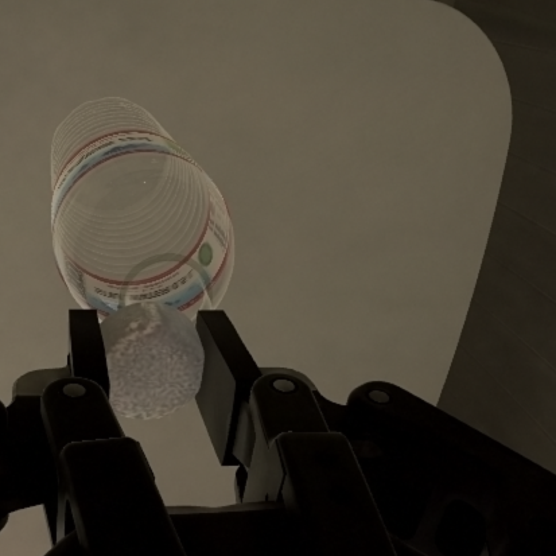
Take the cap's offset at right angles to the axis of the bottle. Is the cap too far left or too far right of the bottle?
left
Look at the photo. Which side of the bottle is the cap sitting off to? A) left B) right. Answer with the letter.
A
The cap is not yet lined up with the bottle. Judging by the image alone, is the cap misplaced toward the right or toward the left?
Toward the left
